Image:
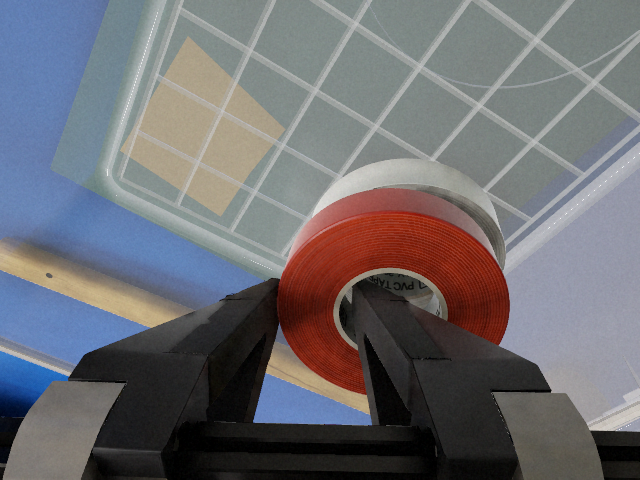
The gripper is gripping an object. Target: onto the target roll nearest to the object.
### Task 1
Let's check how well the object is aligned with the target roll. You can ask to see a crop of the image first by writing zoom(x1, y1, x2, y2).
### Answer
zoom(240, 10, 620, 390)
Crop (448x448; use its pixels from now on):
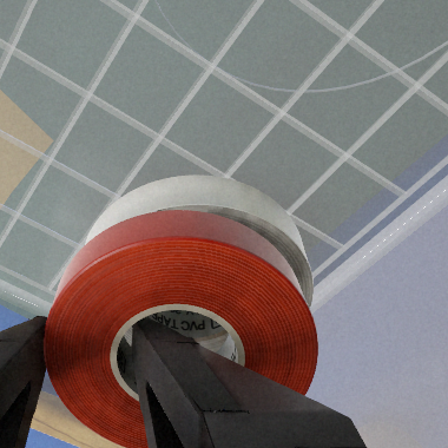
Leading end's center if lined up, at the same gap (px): [193, 331]

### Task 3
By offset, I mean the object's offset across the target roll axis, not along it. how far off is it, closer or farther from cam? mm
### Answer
closer, 3 mm

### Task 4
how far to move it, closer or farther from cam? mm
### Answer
farther, 3 mm

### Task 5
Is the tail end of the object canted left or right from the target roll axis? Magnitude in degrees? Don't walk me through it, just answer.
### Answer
0°
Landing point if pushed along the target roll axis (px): [174, 295]
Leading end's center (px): [175, 323]
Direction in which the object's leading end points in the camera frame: [0.11, -0.47, 0.87]

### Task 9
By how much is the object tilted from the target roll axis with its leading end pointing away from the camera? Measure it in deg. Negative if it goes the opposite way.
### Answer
+11
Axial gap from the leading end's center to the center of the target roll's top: 12 mm
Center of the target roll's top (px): [191, 302]
